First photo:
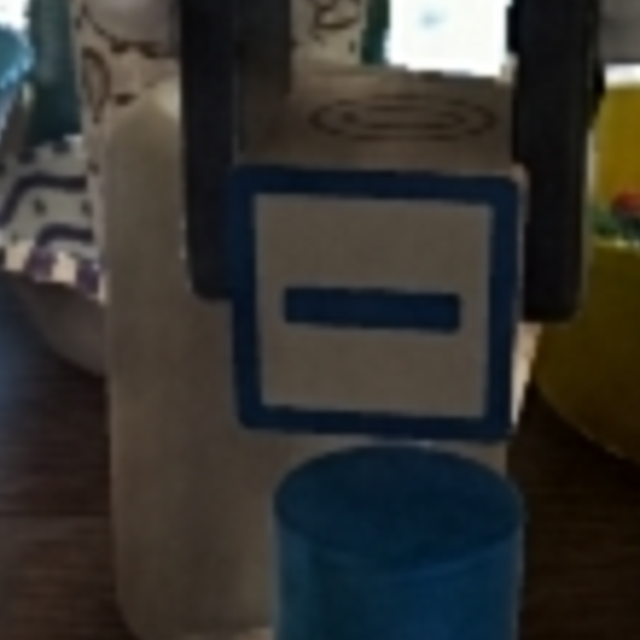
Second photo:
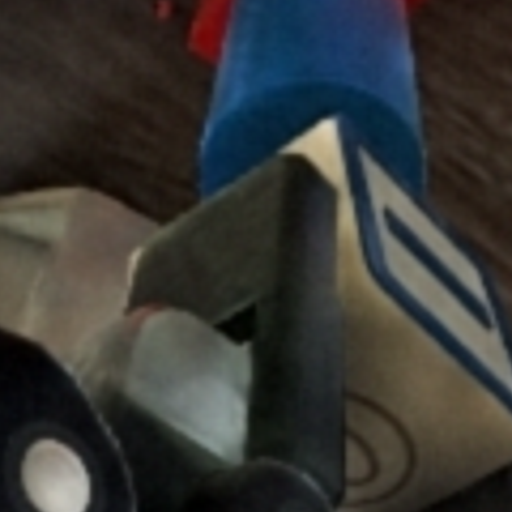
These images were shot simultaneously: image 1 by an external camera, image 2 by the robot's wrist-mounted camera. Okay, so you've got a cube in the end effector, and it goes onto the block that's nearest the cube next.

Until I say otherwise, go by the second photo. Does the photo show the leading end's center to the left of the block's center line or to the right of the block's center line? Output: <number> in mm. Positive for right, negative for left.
0.3
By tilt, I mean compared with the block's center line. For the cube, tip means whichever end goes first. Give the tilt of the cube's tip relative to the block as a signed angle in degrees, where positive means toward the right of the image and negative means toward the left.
-6°
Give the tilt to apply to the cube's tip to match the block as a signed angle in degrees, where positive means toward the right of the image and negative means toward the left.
+6°
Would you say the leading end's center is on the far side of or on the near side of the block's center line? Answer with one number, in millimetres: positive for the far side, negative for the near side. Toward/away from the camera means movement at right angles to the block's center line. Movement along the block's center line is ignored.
0.5
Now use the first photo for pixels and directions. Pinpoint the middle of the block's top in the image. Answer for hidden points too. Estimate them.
(399, 496)
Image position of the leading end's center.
(399, 371)
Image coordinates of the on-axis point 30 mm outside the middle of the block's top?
(410, 247)
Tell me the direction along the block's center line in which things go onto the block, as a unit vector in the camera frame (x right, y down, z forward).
[-0.11, 0.92, 0.39]
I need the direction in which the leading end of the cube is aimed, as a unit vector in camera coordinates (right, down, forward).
[-0.06, 0.88, 0.46]
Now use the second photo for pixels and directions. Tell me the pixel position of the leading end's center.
(309, 263)
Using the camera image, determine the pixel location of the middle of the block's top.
(311, 184)
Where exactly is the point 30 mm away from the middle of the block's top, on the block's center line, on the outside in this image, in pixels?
(302, 346)
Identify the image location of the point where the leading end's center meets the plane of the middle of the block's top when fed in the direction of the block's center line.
(313, 188)
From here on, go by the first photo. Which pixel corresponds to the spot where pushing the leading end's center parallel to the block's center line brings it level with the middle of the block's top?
(394, 495)
